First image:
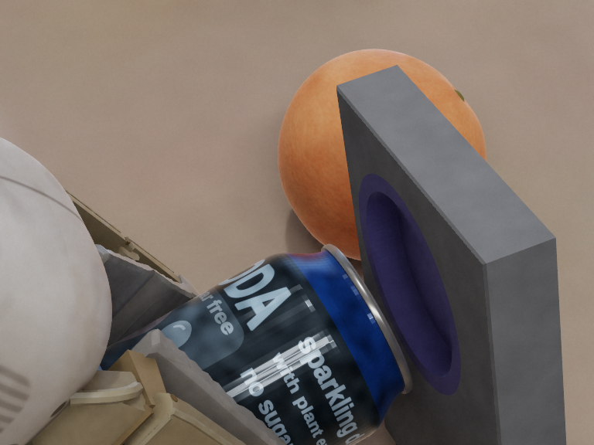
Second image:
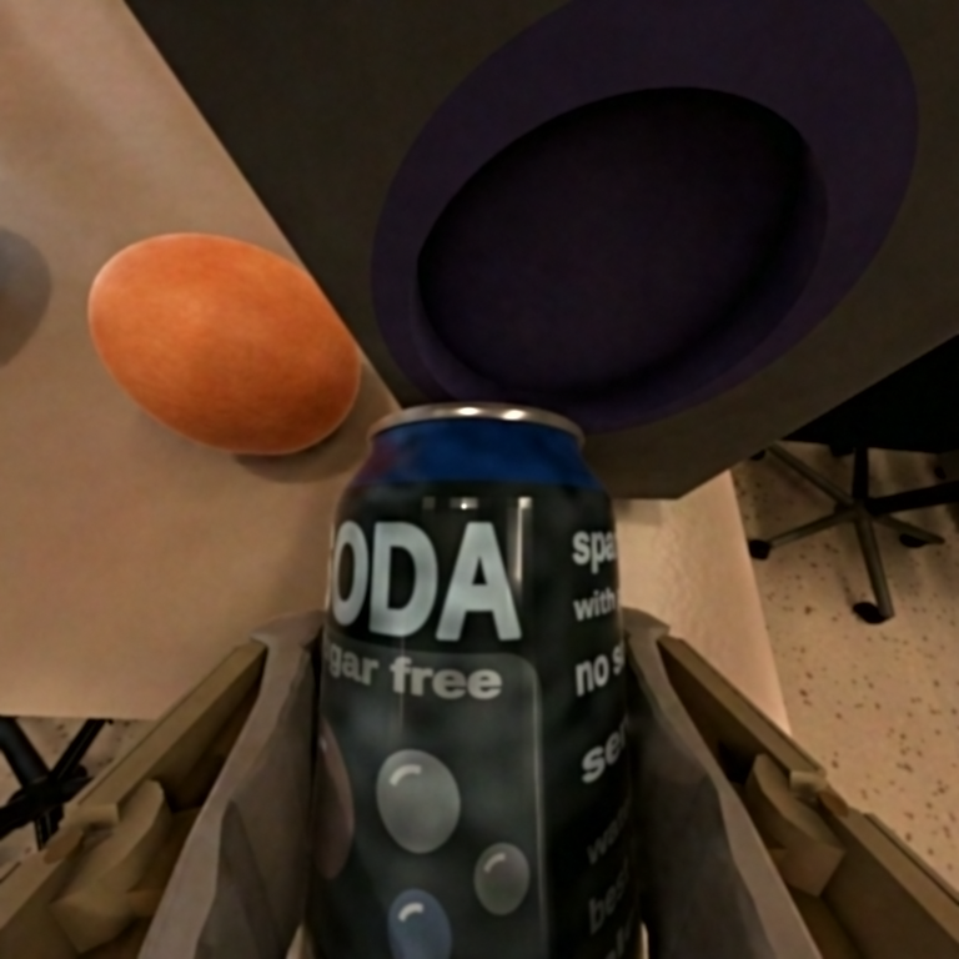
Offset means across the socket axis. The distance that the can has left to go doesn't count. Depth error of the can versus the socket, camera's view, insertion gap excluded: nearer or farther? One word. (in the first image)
farther
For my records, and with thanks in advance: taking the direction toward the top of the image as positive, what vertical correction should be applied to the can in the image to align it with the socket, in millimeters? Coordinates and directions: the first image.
+5 mm
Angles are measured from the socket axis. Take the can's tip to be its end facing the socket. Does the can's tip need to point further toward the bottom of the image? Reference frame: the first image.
Yes
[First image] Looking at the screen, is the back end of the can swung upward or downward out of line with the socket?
downward
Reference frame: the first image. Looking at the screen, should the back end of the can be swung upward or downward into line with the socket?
upward
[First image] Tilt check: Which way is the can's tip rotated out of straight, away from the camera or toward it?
The tip is rotated 6° toward the camera.
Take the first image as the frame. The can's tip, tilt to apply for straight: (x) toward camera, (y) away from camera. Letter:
y
